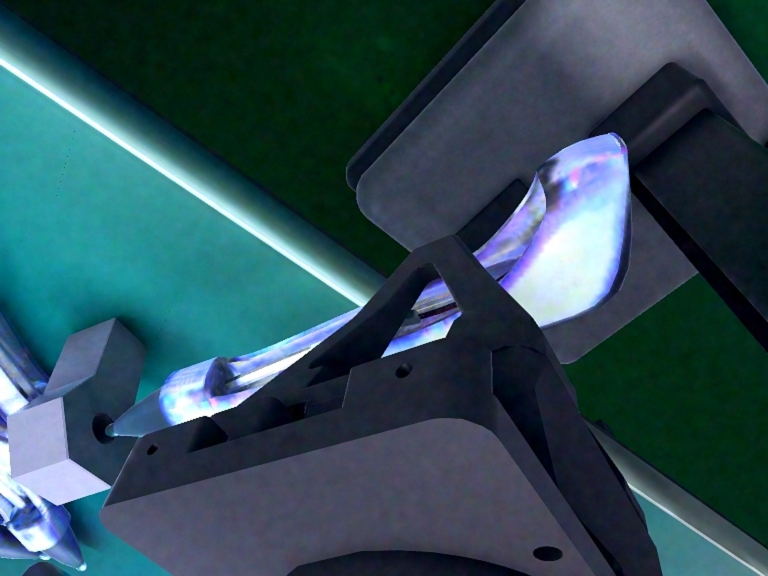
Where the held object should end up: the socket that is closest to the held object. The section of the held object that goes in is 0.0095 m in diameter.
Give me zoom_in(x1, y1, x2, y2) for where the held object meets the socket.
zoom_in(80, 390, 190, 500)
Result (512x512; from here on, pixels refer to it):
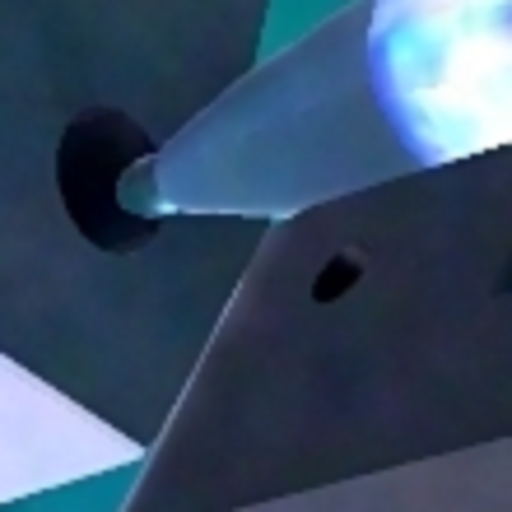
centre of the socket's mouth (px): (112, 179)
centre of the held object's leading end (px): (130, 195)
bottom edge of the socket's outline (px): (135, 253)
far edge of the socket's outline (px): (161, 162)
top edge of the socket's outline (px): (89, 105)
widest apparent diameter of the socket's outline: 152 px
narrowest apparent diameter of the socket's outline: 105 px
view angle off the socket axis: 52 degrees
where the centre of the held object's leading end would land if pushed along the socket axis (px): (119, 198)
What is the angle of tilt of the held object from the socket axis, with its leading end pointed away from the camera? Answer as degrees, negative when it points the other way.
8
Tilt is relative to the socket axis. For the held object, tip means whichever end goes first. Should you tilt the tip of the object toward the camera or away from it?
toward
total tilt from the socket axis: 8 degrees
